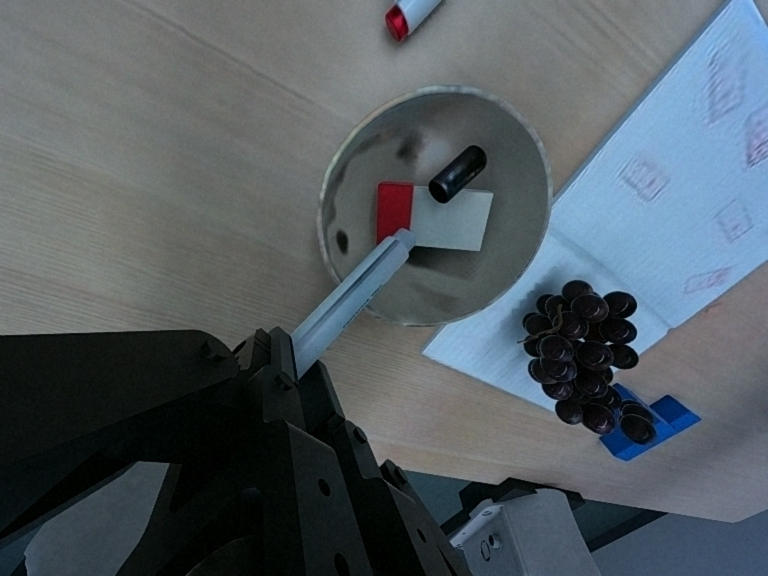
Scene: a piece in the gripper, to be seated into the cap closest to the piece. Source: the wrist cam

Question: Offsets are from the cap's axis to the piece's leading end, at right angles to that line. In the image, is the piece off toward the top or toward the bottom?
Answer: Bottom

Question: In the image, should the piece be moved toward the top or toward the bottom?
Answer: Top

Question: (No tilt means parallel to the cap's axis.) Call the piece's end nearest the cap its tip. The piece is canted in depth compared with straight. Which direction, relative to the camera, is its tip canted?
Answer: Away from the camera

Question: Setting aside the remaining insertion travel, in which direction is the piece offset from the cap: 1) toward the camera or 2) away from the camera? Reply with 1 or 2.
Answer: 1

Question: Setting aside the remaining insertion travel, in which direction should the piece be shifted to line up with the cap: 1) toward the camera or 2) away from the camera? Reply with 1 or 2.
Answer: 2

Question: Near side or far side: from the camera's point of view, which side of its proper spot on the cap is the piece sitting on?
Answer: Near side
